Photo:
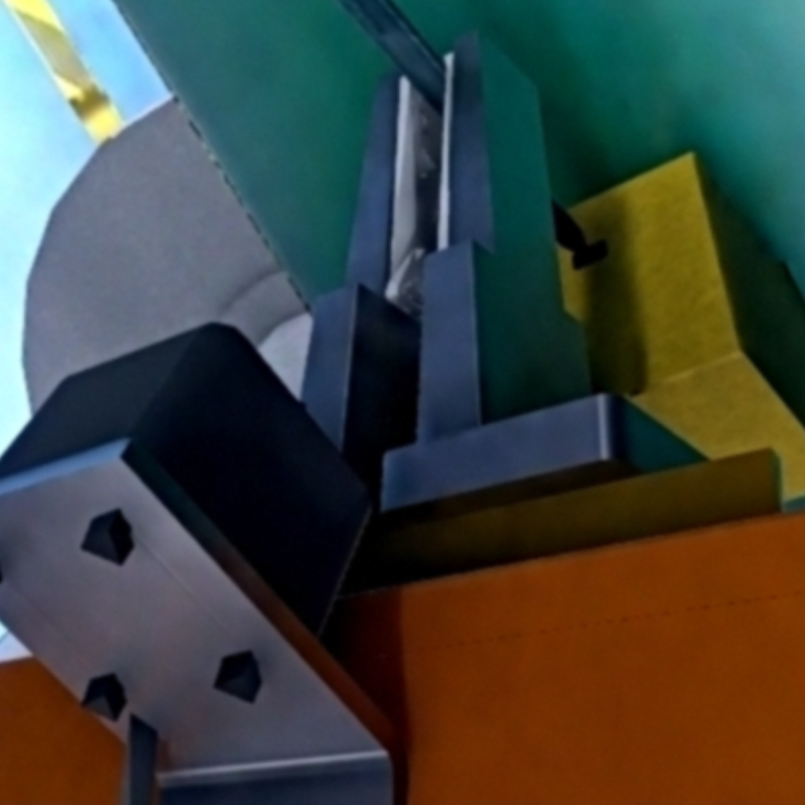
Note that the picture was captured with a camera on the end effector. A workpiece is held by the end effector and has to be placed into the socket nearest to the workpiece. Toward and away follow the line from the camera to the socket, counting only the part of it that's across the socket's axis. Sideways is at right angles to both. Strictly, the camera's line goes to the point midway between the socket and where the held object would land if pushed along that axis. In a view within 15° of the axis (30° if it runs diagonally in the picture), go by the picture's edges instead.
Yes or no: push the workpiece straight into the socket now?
No. Shift the workpiece 1.5 mm towards the camera. Then slide it straight in.

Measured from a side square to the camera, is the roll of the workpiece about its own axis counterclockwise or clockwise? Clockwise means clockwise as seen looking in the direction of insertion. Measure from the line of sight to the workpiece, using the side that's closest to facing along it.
Clockwise

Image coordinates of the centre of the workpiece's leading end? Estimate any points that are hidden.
(583, 251)

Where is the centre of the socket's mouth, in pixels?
(589, 255)

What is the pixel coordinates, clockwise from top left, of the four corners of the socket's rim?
(571, 253), (605, 238), (608, 256), (573, 272)

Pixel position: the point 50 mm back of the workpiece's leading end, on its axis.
(410, 52)

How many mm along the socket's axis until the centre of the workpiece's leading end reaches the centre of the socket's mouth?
0.0 mm

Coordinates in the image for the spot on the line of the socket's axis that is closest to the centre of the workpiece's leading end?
(589, 254)

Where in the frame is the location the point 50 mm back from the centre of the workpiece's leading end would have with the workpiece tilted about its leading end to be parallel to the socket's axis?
(411, 53)

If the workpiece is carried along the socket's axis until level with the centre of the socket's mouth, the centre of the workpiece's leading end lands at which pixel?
(583, 252)

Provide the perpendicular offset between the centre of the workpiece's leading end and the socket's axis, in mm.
1.6 mm
